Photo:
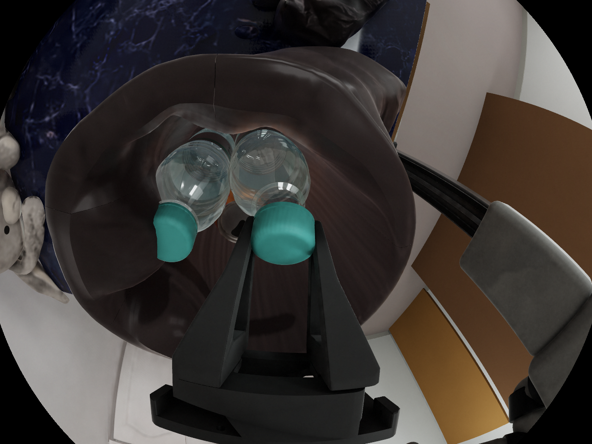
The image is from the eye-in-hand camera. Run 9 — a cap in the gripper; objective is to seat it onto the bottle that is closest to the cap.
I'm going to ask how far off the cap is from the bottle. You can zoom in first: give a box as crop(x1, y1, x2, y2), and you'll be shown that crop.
crop(210, 140, 340, 270)
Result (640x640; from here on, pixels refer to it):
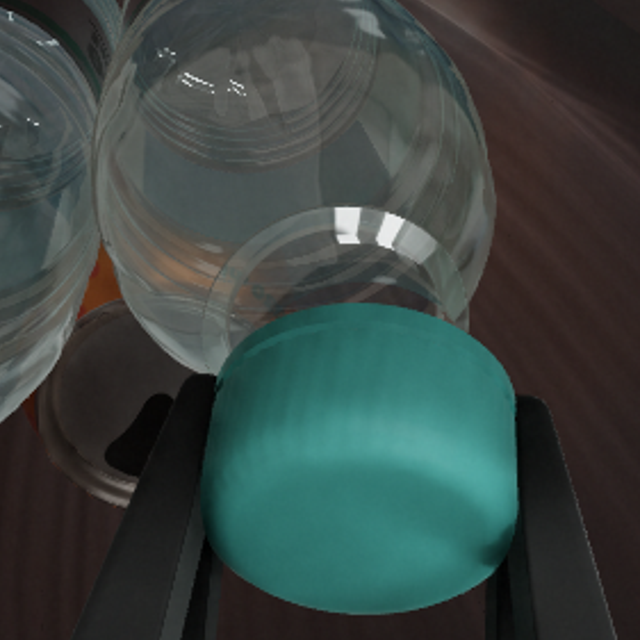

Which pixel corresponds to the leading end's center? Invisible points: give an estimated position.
[364, 410]

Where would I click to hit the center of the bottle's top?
[338, 334]

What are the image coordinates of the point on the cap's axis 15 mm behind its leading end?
[357, 529]

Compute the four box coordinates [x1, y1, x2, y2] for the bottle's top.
[201, 207, 470, 446]

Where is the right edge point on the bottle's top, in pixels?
[468, 293]

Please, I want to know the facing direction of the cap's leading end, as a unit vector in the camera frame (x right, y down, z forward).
[0.01, -0.76, 0.65]

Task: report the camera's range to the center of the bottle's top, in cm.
12.5 cm

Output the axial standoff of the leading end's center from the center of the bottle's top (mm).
17.1 mm

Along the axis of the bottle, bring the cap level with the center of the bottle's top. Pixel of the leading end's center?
[339, 331]

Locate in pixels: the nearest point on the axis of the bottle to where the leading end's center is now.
[363, 413]

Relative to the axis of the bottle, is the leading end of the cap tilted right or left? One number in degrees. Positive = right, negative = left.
16.0

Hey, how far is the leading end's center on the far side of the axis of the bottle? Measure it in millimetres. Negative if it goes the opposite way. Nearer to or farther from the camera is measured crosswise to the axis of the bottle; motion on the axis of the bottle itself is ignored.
-0.3

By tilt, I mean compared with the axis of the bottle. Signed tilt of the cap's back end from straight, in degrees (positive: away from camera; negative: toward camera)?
+13.2°

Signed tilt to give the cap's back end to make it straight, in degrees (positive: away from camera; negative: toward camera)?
-13.2°
